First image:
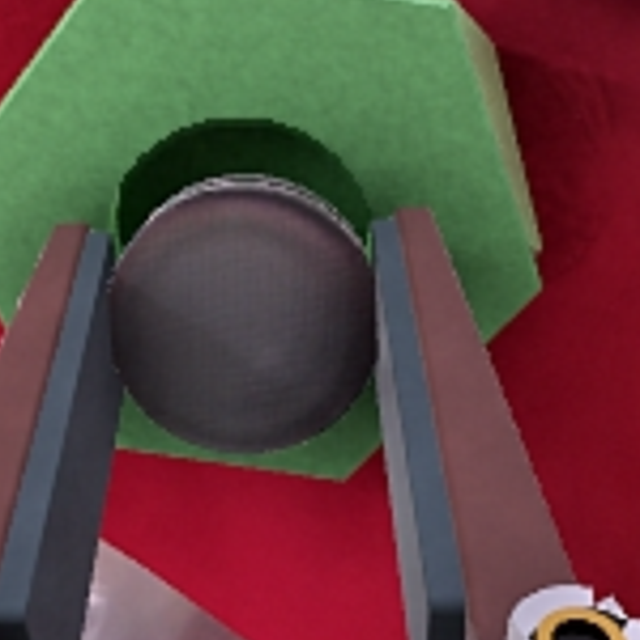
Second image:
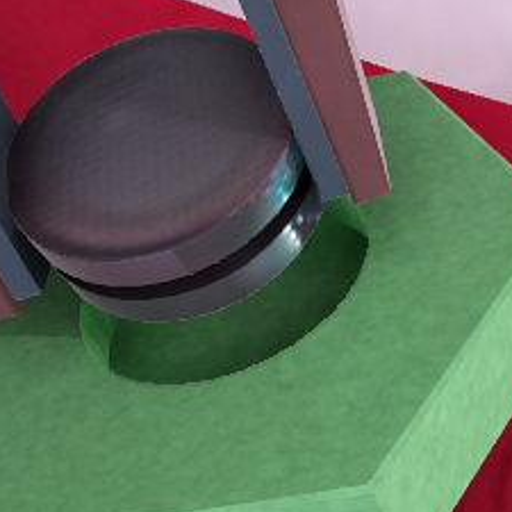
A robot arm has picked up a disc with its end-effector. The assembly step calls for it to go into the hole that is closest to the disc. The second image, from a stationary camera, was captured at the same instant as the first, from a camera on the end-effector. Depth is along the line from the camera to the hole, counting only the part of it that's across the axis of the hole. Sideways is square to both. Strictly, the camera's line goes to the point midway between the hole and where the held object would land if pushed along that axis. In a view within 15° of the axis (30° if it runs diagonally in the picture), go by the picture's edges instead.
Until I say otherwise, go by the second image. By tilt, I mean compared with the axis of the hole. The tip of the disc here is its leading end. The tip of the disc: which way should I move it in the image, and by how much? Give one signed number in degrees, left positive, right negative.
4°
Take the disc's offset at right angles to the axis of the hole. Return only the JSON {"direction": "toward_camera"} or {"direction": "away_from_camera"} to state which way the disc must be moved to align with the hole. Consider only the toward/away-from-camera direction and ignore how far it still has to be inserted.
{"direction": "toward_camera"}
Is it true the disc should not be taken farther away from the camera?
Yes
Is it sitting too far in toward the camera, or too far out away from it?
Too far out away from it
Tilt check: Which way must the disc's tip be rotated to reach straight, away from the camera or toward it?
The tip must be rotated 12° toward the camera.
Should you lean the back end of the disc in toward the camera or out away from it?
away
